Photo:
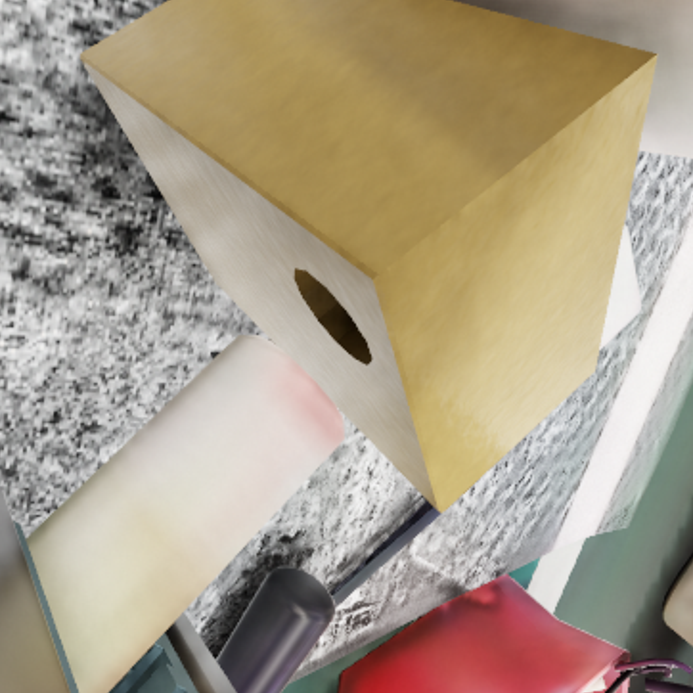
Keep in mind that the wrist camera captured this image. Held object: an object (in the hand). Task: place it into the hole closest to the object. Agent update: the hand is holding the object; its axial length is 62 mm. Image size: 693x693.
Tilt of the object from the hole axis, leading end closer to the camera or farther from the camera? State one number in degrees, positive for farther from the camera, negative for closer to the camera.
1
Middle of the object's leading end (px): [300, 378]
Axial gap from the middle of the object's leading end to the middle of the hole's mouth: 10.4 mm
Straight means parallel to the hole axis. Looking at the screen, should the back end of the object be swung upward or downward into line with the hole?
upward
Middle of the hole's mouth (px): [331, 317]
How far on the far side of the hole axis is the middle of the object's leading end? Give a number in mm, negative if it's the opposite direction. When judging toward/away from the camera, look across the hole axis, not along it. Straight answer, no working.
-19.7
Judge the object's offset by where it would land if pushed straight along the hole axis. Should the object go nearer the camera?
No
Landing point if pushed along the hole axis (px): [388, 306]
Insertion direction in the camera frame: [0.77, -0.60, 0.20]
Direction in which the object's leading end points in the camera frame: [0.70, -0.68, 0.23]
